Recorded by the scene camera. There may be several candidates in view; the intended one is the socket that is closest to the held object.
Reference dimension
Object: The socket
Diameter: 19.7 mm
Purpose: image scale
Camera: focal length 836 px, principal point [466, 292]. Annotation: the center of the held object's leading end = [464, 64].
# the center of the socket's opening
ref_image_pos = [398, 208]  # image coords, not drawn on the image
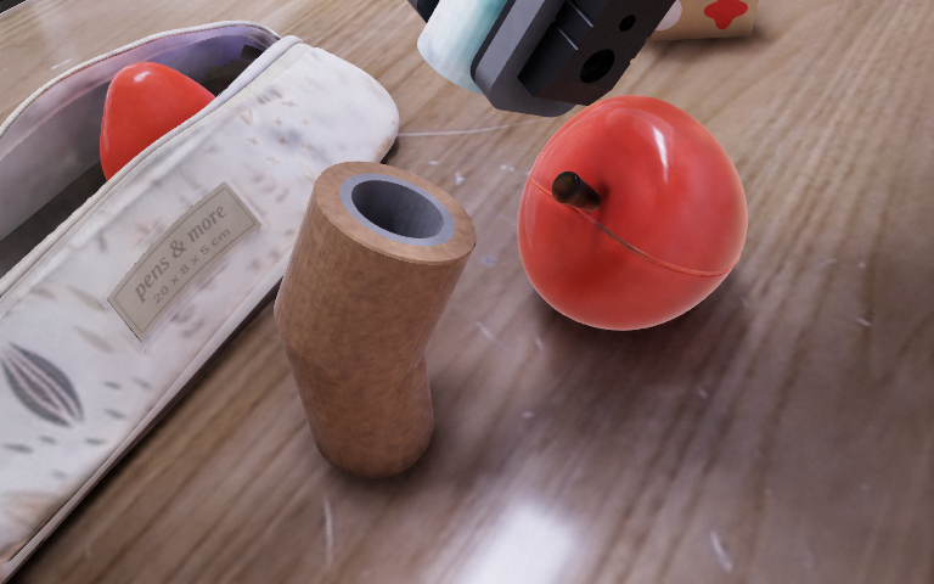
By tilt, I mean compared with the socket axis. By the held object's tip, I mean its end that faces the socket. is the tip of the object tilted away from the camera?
yes

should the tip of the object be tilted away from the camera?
no

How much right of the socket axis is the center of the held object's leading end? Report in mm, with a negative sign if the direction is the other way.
1.2

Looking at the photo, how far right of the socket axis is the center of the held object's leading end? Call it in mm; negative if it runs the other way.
1.2

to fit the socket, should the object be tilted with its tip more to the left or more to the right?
right

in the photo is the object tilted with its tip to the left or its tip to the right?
left

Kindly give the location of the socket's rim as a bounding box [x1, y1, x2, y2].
[351, 180, 443, 238]

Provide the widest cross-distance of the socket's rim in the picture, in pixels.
98 px

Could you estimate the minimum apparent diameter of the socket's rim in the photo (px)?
48 px

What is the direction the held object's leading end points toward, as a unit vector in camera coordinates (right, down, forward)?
[-0.45, 0.68, 0.58]

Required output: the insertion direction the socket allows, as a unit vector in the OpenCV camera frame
[-0.37, 0.76, 0.54]

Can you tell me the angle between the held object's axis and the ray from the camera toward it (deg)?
67.5 degrees

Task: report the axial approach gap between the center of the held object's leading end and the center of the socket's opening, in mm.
32.9 mm

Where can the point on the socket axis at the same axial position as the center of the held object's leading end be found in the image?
[458, 60]

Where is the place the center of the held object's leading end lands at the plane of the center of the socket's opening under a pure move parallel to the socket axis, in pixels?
[403, 212]

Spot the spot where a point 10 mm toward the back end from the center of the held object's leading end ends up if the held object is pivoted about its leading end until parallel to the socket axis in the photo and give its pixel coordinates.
[485, 12]
